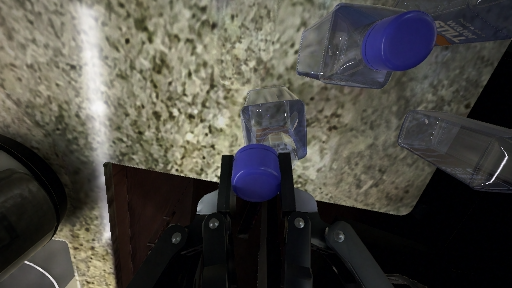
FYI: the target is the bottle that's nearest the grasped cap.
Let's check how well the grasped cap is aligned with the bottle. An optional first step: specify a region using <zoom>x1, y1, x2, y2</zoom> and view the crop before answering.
<zoom>180, 70, 330, 220</zoom>
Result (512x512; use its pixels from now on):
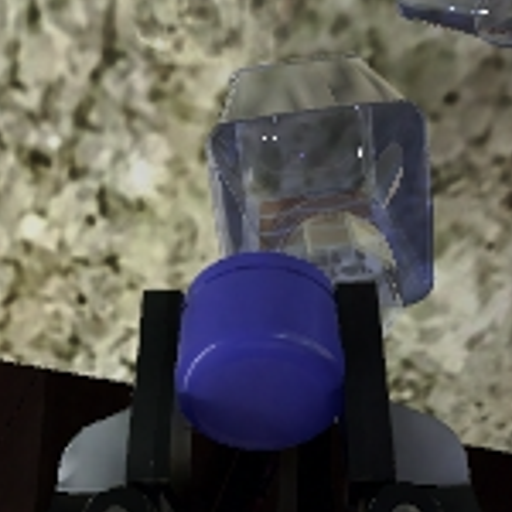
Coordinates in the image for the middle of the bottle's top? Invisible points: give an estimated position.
[342, 301]
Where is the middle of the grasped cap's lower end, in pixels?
[261, 314]
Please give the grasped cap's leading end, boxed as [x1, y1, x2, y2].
[182, 251, 341, 369]
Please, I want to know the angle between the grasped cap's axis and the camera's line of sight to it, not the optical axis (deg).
42.3
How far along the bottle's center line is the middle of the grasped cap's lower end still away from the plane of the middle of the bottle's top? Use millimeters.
4.8 mm
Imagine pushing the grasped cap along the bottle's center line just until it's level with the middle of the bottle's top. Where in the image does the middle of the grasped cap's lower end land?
[262, 303]
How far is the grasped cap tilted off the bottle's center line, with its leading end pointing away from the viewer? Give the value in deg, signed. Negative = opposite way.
-15.5
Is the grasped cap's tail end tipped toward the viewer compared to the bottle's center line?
No
